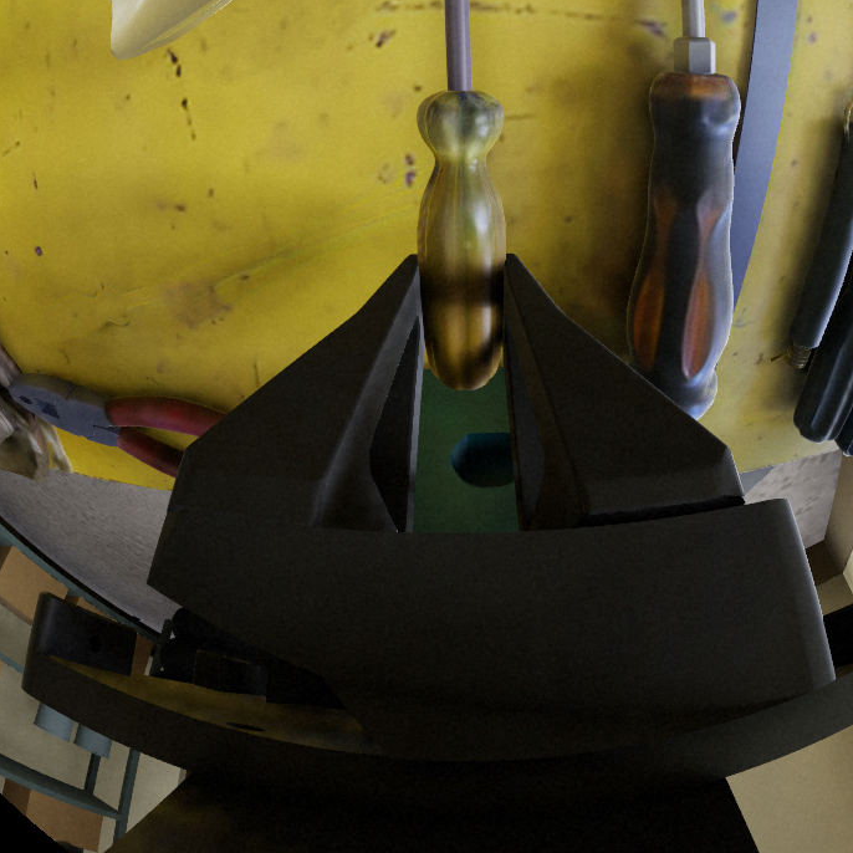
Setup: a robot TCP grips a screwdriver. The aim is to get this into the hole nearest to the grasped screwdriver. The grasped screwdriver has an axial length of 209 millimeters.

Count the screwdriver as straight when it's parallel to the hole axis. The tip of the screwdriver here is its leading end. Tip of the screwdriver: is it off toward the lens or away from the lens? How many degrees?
Toward the lens, 4°

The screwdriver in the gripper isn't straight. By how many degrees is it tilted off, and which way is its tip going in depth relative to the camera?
4°, tip toward the camera

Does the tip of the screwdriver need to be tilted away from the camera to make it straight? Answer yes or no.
yes

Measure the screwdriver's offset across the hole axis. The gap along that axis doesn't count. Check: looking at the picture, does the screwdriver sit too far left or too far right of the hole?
Too far left

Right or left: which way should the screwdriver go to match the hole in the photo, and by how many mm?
Right, 5.6 mm

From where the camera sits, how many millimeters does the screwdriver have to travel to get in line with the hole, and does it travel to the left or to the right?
5.6 mm, to the right

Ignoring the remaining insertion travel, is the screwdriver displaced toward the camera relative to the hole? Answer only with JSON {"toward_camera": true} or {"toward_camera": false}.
{"toward_camera": false}
